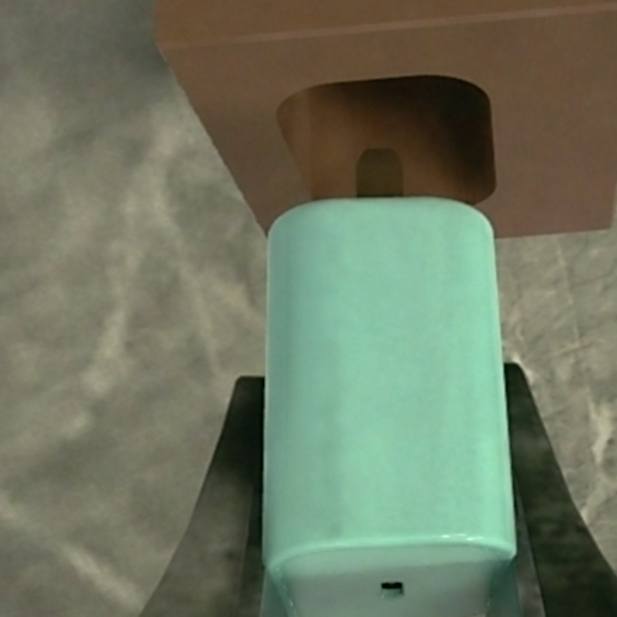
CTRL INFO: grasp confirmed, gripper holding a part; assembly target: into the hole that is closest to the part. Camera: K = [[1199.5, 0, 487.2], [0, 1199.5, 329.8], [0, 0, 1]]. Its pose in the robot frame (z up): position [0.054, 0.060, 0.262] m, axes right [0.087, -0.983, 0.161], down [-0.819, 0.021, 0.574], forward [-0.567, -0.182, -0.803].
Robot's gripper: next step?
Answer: Tilt the part's rear end 7 deg to the far side, pivoting on its leading end. Roll it 6 deg counterclockwise, as seen from its rear end. Move the part 2.2 mm right and 4.5 mm to the far side. Then guide it straight in.
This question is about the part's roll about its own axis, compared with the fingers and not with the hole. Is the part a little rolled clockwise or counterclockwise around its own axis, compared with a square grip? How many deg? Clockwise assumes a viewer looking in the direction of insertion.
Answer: 1 deg counterclockwise
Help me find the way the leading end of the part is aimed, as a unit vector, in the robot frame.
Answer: [0.50, -0.03, -0.87]
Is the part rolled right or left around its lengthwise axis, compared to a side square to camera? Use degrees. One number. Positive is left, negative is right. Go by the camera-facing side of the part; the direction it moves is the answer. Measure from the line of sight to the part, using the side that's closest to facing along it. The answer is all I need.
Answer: 0
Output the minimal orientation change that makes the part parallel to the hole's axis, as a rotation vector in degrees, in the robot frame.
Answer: [2, -7, 1]
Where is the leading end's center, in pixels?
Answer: (379, 175)
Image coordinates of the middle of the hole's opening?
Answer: (394, 155)
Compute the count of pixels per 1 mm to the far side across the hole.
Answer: 3.1
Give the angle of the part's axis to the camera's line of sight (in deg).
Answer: 58
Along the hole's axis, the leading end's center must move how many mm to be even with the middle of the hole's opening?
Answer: 5.3 mm
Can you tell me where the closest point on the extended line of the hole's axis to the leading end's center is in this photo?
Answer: (396, 188)
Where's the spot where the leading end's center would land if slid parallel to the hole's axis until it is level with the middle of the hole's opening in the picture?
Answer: (378, 141)
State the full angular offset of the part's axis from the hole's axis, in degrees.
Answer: 7
